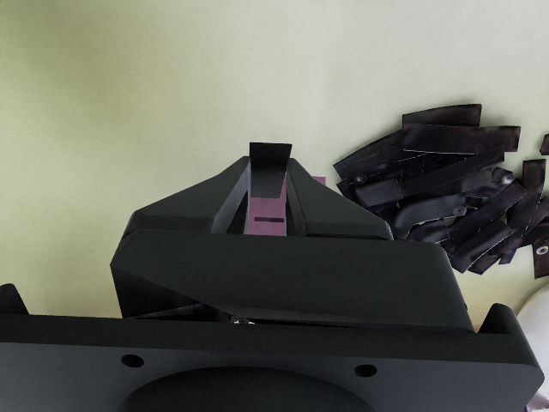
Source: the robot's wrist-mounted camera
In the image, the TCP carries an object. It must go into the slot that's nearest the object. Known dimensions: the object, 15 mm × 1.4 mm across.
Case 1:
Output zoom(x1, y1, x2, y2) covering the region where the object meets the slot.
zoom(200, 100, 360, 260)
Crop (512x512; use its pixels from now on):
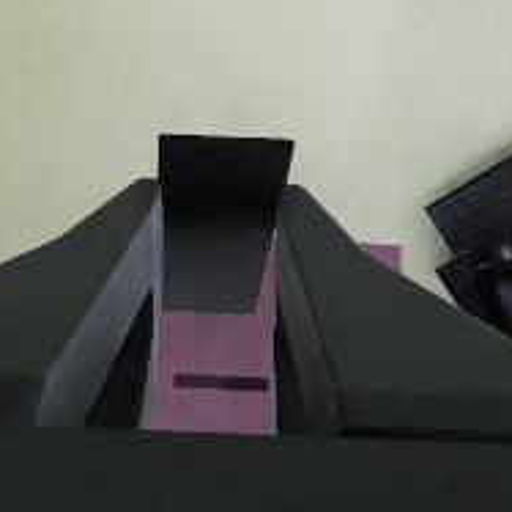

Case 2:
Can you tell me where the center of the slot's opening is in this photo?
(221, 382)

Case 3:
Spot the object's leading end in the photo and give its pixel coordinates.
(205, 309)

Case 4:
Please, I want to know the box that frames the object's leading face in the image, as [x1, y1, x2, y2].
[154, 303, 256, 316]

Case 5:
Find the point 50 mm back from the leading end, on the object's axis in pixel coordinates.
(223, 170)

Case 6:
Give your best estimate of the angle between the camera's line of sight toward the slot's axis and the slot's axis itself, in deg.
24°

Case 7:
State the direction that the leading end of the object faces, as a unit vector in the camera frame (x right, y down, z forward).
[-0.06, 0.30, 0.95]

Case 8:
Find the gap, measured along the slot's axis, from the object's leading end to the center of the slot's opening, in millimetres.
30.2 mm

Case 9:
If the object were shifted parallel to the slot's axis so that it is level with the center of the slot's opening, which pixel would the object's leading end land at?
(199, 390)

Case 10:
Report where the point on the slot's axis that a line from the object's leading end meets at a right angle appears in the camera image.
(230, 301)

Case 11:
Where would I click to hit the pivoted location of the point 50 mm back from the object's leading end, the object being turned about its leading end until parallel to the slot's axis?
(222, 117)

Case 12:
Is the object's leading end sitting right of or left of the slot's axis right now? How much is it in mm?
left, 3.5 mm

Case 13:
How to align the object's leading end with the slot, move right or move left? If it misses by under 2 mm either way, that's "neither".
right

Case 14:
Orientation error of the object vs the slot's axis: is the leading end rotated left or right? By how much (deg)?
left, 1°

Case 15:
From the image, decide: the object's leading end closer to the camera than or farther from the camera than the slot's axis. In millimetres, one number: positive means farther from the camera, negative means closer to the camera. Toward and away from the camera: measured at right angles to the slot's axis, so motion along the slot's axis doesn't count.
-1.8

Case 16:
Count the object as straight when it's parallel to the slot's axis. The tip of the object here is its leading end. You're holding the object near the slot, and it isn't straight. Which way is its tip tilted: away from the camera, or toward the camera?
away
